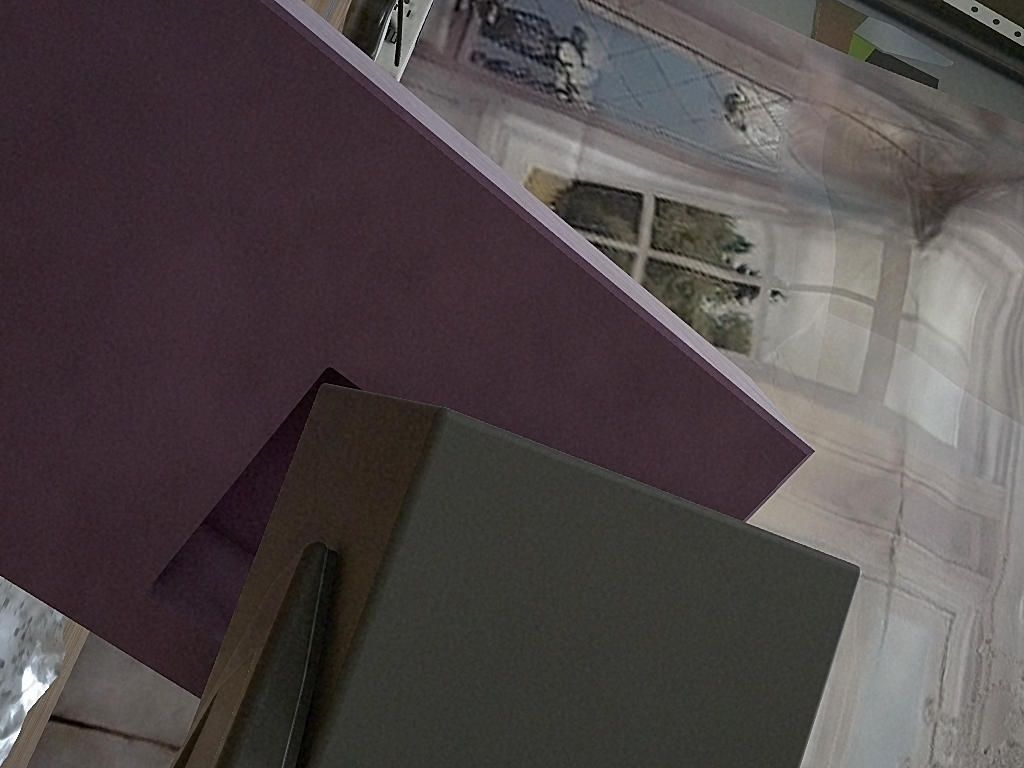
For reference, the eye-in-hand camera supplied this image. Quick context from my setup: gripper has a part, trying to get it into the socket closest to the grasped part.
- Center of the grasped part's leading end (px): (424, 612)
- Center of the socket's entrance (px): (361, 571)
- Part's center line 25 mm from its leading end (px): (486, 665)
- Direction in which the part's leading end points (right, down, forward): [-0.38, -0.04, 0.92]
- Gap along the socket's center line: 29.2 mm
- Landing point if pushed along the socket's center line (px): (430, 521)
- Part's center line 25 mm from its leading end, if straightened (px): (416, 724)

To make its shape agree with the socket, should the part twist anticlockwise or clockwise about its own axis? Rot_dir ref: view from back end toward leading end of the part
Clockwise

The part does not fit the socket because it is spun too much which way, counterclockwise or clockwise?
counterclockwise

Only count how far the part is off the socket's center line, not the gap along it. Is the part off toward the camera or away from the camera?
toward the camera

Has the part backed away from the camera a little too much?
No

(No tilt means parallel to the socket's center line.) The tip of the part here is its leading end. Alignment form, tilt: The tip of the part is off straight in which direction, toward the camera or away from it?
The tip is off straight by 18° away from the camera.

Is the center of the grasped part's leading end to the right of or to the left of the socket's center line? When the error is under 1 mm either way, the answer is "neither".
Right

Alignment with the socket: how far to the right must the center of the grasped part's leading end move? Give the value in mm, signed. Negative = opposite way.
-10.7

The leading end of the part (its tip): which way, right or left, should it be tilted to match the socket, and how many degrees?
Right, 17°

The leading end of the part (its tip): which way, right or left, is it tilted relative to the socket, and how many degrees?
Left, 17°
